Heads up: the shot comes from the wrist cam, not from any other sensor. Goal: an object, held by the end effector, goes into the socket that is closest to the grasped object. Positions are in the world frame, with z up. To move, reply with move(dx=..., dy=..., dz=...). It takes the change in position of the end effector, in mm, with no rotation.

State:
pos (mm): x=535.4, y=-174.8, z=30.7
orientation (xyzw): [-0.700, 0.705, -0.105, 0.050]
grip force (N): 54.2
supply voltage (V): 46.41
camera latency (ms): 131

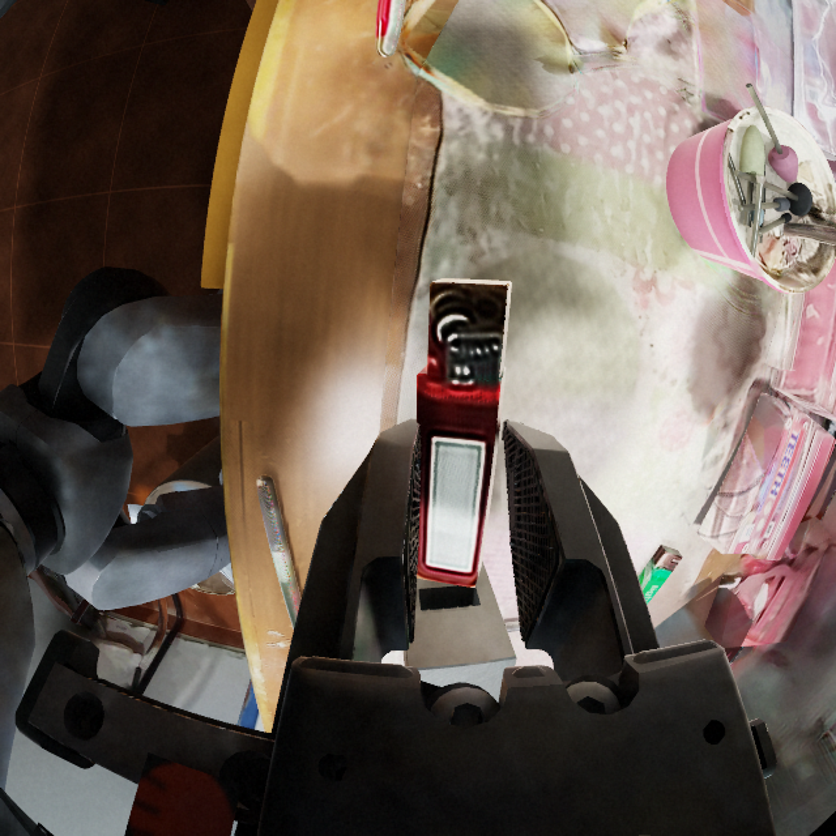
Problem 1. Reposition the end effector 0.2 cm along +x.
move(dx=2.0, dy=0.0, dz=0.0)
